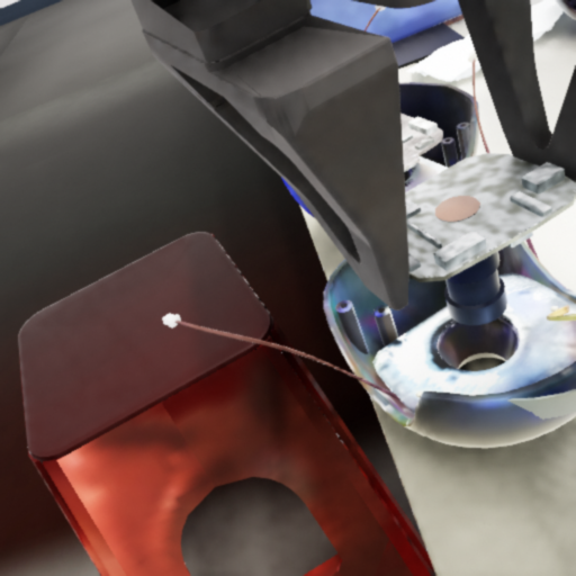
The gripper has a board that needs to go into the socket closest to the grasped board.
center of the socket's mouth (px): [477, 340]
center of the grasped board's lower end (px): [477, 306]
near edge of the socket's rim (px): [483, 370]
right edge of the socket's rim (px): [519, 334]
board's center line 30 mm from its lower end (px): [459, 219]
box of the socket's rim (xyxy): [436, 313, 519, 370]
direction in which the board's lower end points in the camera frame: [0.32, 0.75, 0.57]
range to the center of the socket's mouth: 20.1 cm
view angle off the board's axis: 48°
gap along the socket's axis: 16 mm
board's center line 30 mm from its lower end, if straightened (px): [460, 220]
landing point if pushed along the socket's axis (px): [485, 346]
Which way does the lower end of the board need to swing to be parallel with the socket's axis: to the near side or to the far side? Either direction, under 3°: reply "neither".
neither
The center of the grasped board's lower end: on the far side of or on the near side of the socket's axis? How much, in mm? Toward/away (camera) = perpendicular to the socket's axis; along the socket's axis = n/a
near side, 3 mm
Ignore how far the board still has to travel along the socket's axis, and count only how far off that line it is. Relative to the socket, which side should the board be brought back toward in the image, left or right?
Left
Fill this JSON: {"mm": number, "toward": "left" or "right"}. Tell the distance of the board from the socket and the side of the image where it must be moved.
{"mm": 2, "toward": "left"}
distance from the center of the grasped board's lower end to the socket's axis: 4 mm
